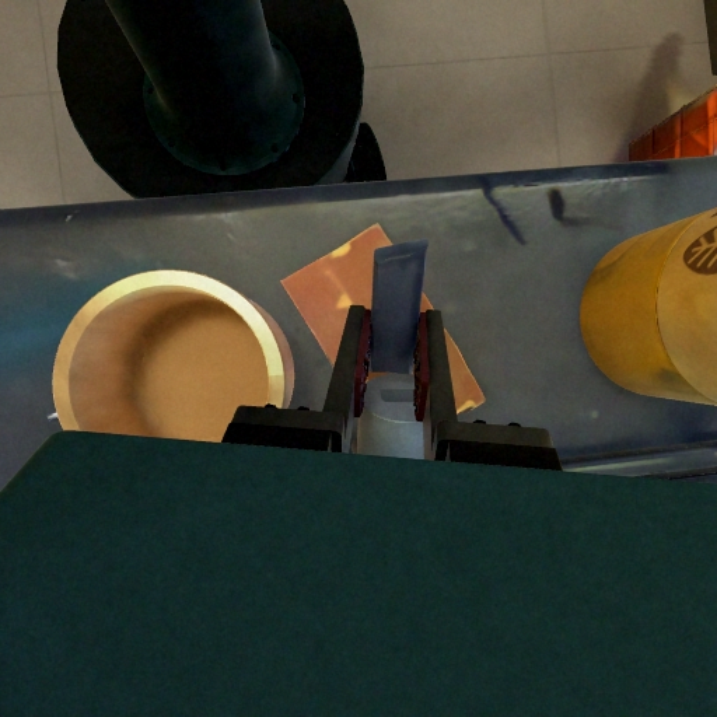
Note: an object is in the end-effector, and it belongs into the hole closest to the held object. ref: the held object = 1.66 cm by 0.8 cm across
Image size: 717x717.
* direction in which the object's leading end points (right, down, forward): [-0.02, 0.78, 0.62]
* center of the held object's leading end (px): (390, 369)

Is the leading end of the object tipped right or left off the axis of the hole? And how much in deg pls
left, 1 degree

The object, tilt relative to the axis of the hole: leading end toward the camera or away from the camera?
away
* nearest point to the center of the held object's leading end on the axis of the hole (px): (405, 365)

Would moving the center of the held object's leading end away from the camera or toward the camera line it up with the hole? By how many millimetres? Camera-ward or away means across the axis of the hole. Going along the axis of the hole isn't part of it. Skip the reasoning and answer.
away, 4 mm

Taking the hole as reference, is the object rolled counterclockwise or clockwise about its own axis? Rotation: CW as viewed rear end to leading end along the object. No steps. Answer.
clockwise

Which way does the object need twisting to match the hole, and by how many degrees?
Counterclockwise, 8°
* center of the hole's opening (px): (403, 395)

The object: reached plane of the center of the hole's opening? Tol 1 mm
no

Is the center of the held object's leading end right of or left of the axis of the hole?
left

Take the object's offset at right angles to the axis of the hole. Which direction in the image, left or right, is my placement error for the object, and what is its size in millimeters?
Left, 6 mm
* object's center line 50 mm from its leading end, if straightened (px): (399, 238)

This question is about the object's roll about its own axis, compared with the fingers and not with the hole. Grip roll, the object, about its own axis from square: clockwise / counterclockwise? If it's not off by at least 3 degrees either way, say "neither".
neither
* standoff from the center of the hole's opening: 14 mm
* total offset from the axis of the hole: 7 mm
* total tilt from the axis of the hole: 10 degrees
